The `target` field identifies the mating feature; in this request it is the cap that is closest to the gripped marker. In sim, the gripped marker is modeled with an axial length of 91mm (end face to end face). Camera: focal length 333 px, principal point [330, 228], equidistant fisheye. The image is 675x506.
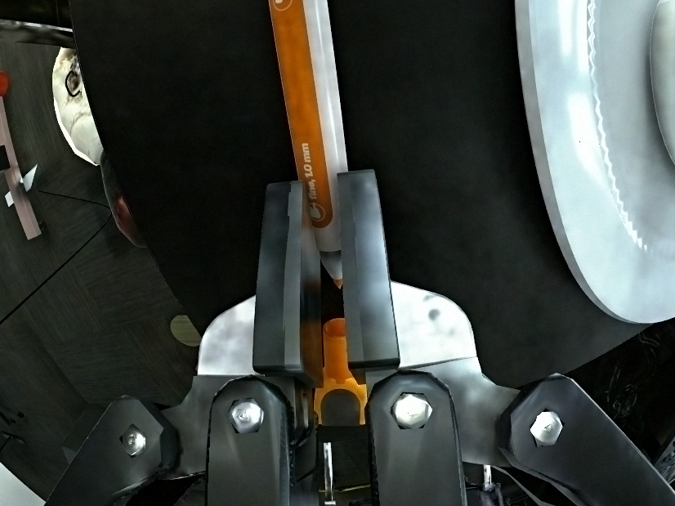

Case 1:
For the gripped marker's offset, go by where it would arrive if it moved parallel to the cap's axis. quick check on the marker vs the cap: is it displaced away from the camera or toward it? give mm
toward the camera, 4 mm

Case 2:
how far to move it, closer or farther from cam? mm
farther, 4 mm

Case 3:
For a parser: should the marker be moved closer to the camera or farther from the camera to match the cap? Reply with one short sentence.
It should be moved farther from the camera.

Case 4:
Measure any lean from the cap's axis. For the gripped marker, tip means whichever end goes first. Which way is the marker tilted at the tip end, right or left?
Right

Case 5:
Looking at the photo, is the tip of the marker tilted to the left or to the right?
To the right.

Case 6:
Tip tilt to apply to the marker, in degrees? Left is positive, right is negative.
+5.5°

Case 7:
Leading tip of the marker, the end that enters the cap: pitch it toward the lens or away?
Toward the lens

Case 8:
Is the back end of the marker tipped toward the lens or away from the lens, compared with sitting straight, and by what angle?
Toward the lens, 11.3°
